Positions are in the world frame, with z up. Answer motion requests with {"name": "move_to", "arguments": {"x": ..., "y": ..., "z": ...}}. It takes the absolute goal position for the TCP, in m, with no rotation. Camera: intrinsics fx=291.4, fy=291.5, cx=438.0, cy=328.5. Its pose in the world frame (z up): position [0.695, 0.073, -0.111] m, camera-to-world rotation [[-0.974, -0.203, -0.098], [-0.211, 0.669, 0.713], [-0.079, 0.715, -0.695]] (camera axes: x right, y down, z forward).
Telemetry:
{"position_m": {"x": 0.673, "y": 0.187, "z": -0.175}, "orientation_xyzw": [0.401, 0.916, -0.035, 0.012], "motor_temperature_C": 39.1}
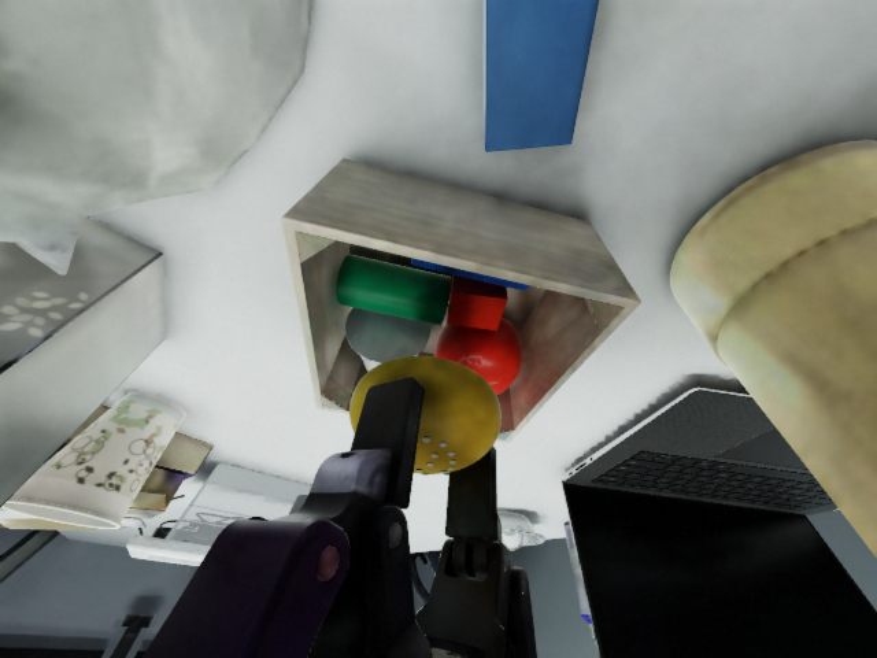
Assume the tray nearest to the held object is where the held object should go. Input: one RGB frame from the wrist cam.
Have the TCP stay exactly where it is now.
{"name": "move_to", "arguments": {"x": 0.673, "y": 0.187, "z": -0.175}}
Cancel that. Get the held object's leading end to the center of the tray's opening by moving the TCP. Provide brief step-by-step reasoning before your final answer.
Now at {"x": 0.673, "y": 0.187, "z": -0.175}
Move by {"x": -0.002, "y": -0.002, "z": -0.020}
x: 0.673 - 0.002 = 0.671
y: 0.187 - 0.002 = 0.185
z: -0.175 - 0.020 = -0.195
Answer: {"name": "move_to", "arguments": {"x": 0.671, "y": 0.185, "z": -0.195}}
